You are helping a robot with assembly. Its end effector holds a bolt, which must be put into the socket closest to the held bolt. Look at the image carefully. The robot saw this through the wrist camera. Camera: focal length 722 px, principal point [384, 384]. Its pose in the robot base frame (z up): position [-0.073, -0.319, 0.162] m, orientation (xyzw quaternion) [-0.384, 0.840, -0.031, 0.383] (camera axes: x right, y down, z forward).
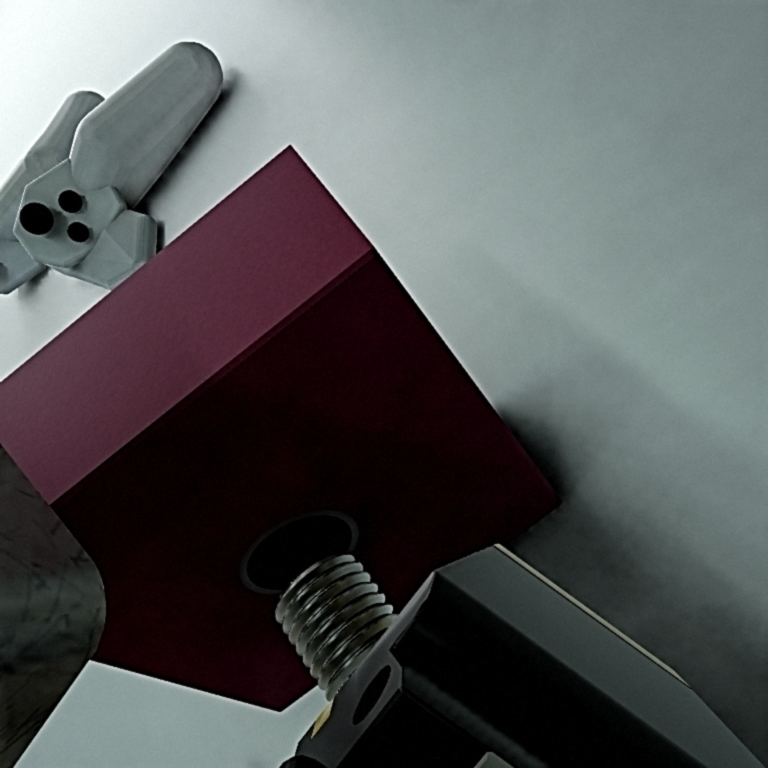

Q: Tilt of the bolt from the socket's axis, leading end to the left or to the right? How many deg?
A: 10 degrees left

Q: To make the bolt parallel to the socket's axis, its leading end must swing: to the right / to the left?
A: right

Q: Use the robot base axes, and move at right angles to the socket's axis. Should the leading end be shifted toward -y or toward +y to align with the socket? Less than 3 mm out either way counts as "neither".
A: neither

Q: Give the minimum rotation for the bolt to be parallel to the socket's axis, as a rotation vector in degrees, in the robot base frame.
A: [0, 14, -3]

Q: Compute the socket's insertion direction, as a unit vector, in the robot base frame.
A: [1.00, 0.00, 0.00]

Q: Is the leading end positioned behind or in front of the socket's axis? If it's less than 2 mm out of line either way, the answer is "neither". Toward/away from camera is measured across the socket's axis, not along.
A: behind

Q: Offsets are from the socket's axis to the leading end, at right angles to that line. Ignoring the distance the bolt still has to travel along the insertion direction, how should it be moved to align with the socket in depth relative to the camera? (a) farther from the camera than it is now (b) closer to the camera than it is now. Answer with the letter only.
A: b

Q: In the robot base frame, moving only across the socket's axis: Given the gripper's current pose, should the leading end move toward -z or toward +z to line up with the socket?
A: +z

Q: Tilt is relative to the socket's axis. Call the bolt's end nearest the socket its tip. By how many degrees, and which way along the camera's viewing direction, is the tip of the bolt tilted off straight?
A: 11° toward the camera

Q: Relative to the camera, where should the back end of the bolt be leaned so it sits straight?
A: Toward the camera

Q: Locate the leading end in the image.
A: [312, 582]

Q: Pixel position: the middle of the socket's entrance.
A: [300, 553]

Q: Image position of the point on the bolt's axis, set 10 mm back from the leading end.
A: [341, 624]

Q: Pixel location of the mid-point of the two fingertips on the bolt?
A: [423, 714]

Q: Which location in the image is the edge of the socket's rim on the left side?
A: [248, 578]

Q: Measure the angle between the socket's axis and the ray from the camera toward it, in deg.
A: 57

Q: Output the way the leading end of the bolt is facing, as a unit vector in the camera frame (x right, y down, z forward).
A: [-0.59, -0.65, 0.48]

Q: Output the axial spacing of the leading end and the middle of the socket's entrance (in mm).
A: 5.5

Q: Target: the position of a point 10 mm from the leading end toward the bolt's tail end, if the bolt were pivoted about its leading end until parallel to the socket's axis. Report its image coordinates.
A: [331, 625]
